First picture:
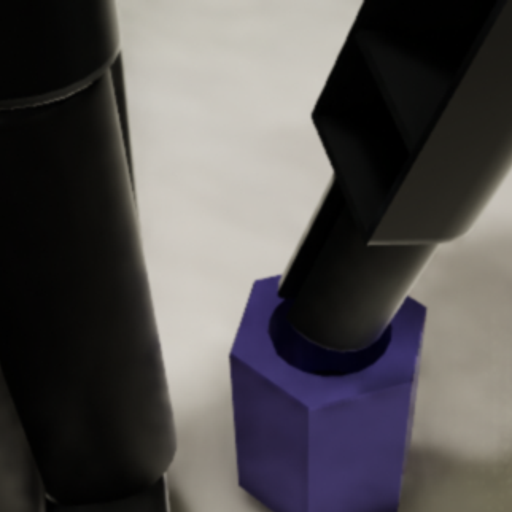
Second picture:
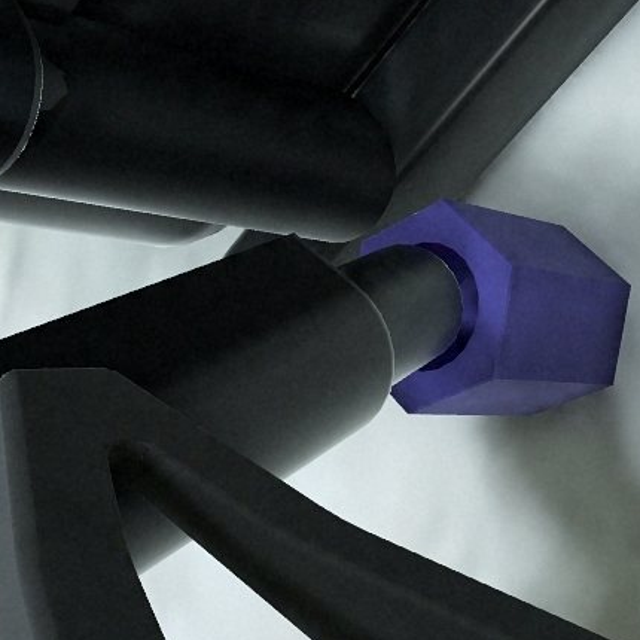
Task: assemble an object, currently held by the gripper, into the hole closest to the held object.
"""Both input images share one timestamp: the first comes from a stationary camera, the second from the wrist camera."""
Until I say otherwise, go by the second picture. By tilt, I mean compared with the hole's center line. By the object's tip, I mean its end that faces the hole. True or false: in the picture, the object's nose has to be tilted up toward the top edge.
False
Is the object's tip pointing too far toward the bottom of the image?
No
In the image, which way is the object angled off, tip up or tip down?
Tip up
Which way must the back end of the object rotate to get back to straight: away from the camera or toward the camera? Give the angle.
Away from the camera, 12°
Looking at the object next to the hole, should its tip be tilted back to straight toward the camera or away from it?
Its tip should be tilted back toward the camera.
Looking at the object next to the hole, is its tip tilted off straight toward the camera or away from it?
Its tip is tilted off away from the camera.
